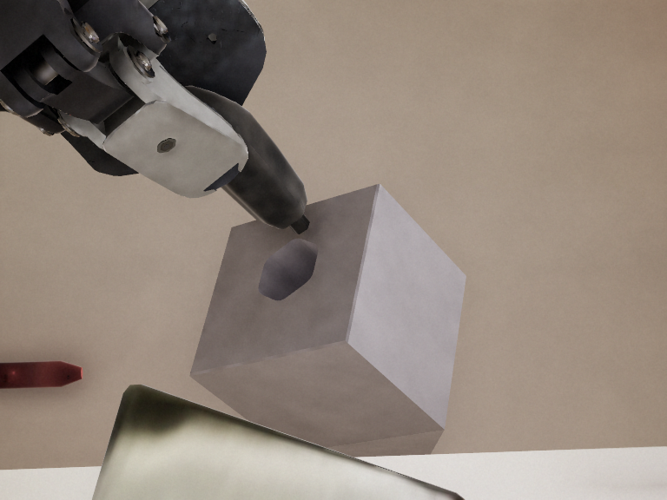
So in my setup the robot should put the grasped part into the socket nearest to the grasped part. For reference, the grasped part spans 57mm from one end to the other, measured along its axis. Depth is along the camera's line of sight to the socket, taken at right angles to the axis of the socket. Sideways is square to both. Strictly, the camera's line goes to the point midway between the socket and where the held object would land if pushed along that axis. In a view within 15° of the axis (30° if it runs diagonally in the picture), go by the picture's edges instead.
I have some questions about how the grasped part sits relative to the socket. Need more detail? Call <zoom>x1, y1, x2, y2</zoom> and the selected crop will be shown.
<zoom>160, 120, 400, 360</zoom>
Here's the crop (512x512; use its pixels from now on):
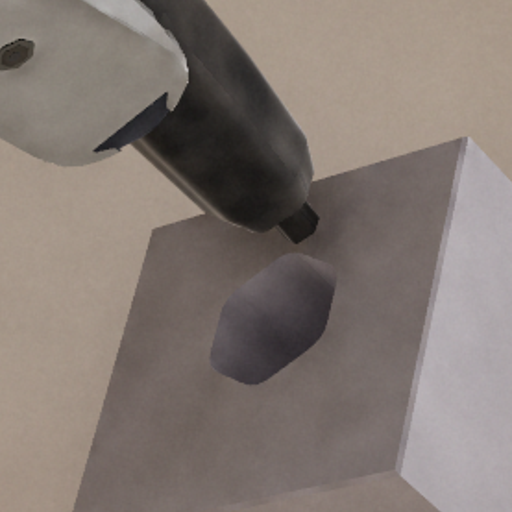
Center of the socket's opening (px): (272, 317)
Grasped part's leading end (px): (301, 227)
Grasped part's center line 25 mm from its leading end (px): (196, 107)
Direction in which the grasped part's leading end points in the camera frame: [0.52, 0.60, 0.61]
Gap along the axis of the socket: 3 mm
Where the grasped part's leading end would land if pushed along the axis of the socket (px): (313, 238)
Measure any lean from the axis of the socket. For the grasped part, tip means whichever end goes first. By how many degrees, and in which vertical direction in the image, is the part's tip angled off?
4° down
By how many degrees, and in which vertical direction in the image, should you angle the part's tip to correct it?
4° up
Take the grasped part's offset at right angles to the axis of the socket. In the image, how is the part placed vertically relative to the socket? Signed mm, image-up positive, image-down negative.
+11 mm
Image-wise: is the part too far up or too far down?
Too far up
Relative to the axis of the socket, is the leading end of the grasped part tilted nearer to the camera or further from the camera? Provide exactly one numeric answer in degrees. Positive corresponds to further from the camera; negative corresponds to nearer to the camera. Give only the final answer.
+1
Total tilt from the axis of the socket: 4°
